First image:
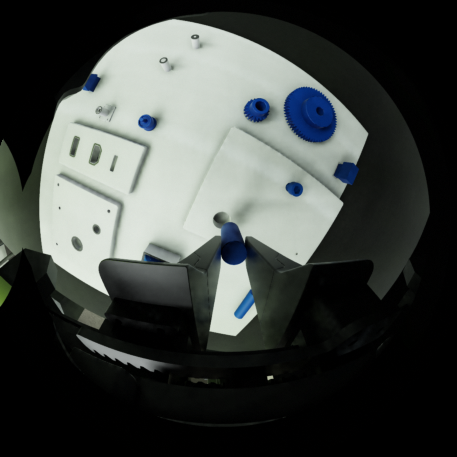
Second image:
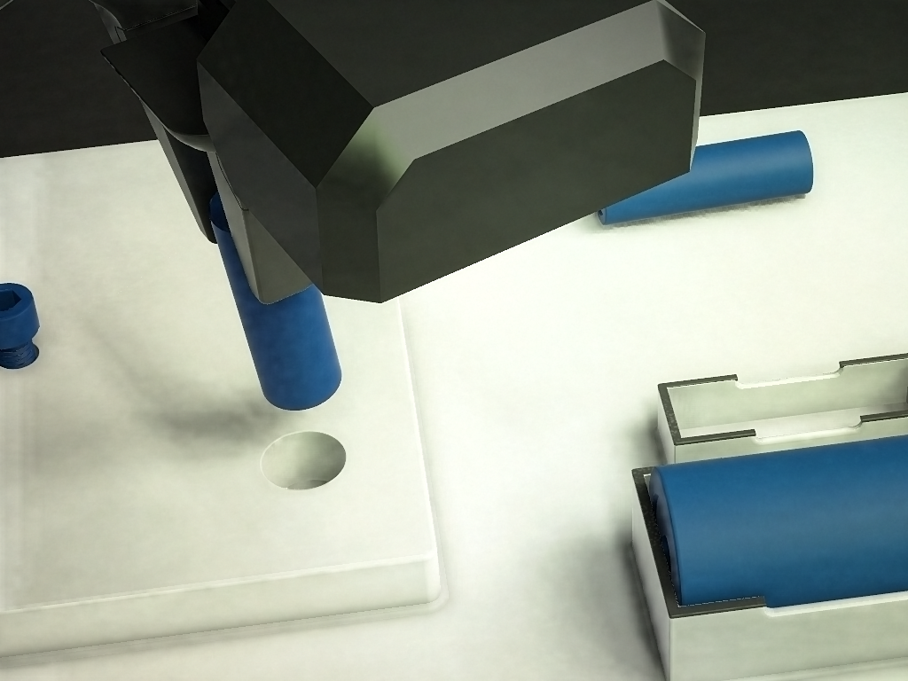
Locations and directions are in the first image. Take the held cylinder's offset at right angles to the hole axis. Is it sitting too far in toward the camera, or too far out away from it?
Too far out away from it
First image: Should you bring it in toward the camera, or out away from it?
In toward the camera
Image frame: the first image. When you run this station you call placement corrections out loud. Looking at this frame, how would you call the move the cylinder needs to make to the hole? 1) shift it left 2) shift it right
1
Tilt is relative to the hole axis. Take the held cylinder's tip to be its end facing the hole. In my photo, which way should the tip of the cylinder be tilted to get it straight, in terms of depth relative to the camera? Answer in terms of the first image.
Toward the camera
